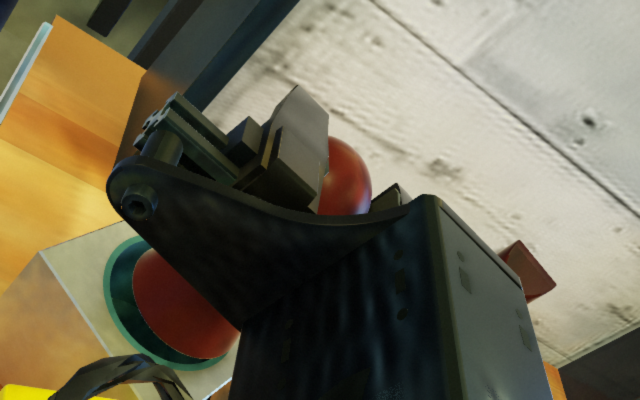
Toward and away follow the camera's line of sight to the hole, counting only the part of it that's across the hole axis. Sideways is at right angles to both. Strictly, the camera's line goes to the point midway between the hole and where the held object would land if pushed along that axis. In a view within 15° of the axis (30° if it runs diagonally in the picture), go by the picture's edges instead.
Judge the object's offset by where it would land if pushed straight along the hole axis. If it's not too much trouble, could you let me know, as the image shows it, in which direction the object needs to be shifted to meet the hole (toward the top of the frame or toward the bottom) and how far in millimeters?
Toward the top of the frame, 3.1 mm
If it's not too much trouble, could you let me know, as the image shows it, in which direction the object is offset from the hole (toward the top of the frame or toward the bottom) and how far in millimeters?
Toward the bottom of the frame, 3.1 mm
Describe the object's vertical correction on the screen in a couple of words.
Move it up
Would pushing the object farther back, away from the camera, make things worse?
No
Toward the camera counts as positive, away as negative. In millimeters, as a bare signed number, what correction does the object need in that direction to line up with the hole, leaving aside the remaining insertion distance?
-2.0
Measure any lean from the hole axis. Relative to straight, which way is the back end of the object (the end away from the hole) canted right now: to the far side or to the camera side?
Far side
